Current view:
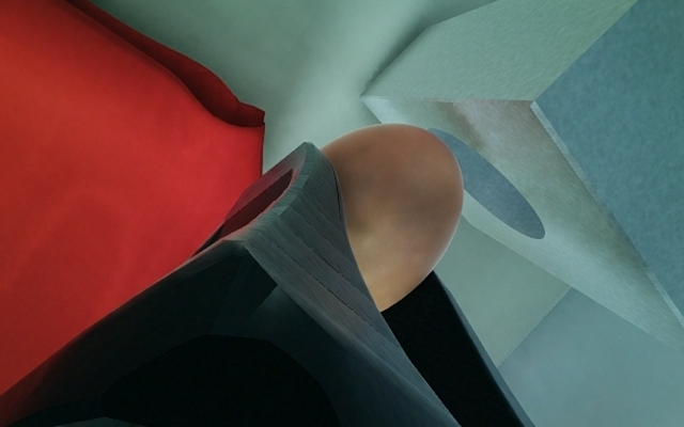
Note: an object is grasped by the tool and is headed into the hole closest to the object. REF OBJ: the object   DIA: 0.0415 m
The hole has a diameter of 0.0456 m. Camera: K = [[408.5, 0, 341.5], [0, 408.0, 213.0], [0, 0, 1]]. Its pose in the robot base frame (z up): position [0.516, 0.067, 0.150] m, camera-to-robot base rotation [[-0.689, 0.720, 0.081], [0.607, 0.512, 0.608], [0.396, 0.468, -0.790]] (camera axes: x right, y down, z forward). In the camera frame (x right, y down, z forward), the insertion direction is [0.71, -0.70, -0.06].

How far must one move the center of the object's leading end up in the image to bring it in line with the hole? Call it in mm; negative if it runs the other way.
-14
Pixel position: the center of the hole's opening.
(481, 184)
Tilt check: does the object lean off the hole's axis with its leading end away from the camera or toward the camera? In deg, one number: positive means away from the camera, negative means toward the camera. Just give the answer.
0
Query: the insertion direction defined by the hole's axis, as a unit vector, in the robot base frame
[-1.00, 0.04, 0.00]
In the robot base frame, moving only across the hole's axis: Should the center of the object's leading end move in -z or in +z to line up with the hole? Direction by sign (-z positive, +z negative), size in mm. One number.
+6
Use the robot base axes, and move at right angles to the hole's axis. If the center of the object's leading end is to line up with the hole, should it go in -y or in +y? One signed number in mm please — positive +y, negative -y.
+26
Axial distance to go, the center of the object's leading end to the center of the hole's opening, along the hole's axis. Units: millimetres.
4 mm
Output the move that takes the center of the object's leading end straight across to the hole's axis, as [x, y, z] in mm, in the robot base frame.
[1.0, 26.2, -6.1]
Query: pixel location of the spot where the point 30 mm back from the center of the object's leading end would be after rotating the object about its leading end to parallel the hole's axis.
(356, 230)
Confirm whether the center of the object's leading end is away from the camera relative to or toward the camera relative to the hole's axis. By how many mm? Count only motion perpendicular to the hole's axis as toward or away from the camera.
Toward, 23 mm
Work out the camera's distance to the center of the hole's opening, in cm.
12.7 cm
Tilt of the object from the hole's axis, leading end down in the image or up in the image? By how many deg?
Down, 1°
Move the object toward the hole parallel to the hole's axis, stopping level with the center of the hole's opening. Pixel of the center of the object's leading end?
(457, 131)
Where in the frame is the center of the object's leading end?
(444, 144)
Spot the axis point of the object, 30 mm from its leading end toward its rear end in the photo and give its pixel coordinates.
(354, 228)
